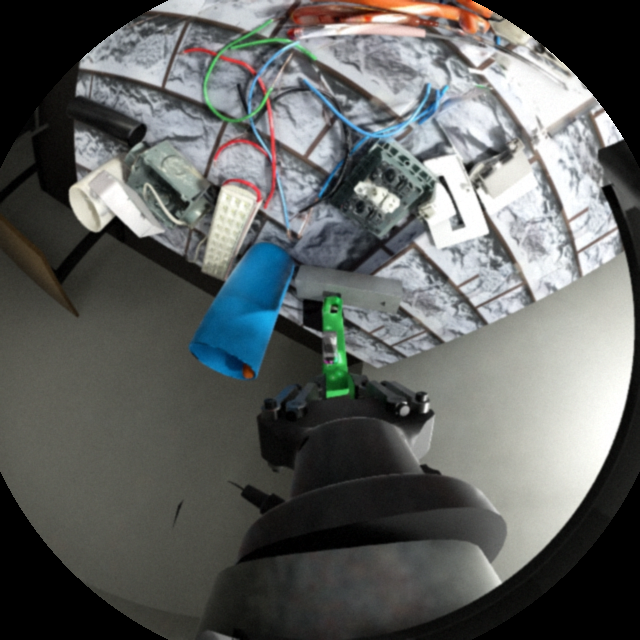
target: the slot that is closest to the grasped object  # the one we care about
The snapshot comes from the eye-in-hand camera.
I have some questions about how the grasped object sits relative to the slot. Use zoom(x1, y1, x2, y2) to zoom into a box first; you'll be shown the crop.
zoom(270, 280, 370, 380)
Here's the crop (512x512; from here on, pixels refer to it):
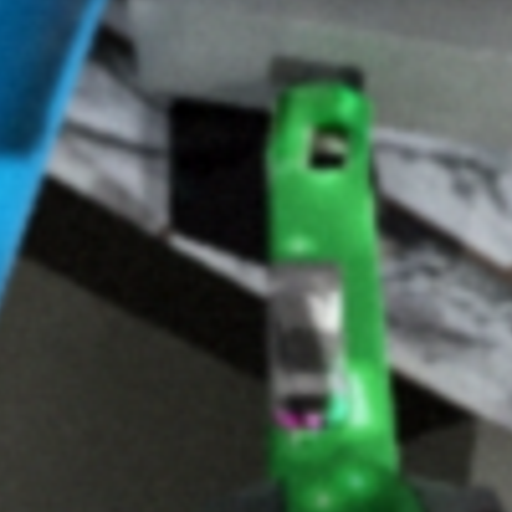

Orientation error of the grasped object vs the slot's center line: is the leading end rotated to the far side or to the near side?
Far side

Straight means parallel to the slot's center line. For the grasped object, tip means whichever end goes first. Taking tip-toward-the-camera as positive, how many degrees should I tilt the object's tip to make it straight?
16 degrees

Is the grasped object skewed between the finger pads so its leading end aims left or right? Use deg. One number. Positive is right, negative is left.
+2

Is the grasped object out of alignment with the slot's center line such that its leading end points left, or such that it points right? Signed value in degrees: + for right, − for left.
-8

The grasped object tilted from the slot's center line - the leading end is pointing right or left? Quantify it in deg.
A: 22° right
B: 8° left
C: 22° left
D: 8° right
B

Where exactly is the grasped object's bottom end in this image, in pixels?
(320, 97)

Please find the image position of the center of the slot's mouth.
(313, 76)

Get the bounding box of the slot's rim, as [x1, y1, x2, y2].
[264, 53, 364, 98]

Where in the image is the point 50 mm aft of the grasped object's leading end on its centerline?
(321, 221)

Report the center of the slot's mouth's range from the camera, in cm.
33.1 cm

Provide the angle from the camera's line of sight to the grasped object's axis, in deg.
35°

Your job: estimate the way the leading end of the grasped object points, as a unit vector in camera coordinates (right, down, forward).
[0.03, -0.64, 0.77]

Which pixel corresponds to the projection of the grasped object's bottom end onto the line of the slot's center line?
(310, 88)

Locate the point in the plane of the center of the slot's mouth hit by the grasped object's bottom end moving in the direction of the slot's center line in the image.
(323, 84)
